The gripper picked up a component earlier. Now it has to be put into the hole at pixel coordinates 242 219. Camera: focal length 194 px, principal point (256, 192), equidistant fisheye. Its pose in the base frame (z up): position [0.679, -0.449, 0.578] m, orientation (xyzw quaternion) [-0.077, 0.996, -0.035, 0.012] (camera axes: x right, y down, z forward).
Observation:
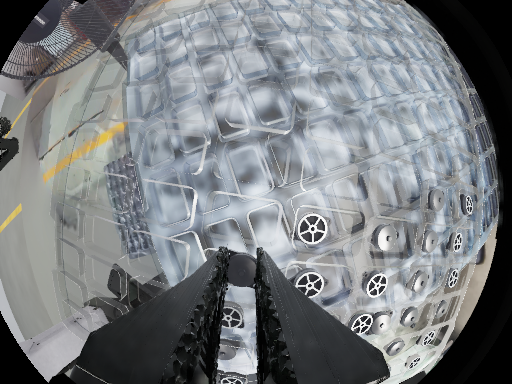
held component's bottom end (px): (241, 268)
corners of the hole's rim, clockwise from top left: (208, 188), (284, 200), (276, 248), (201, 236)
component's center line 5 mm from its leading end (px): (241, 271)
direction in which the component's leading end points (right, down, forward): [-0.05, 0.09, 0.99]
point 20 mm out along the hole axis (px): (238, 222)
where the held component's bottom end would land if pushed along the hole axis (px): (242, 267)
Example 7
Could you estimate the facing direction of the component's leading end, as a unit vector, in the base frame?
[0.07, 0.03, -1.00]
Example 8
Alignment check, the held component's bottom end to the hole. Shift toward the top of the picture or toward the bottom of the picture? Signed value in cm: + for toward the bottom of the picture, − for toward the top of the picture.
-2.73
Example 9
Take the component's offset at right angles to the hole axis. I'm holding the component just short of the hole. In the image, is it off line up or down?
down
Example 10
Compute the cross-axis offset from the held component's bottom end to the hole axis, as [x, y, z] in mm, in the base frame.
[4.0, -27.0, 0.0]
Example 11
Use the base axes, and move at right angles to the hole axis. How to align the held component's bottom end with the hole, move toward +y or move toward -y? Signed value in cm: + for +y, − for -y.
-2.70
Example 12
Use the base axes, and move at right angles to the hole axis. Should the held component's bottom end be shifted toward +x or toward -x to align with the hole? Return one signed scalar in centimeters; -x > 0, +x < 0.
-0.40
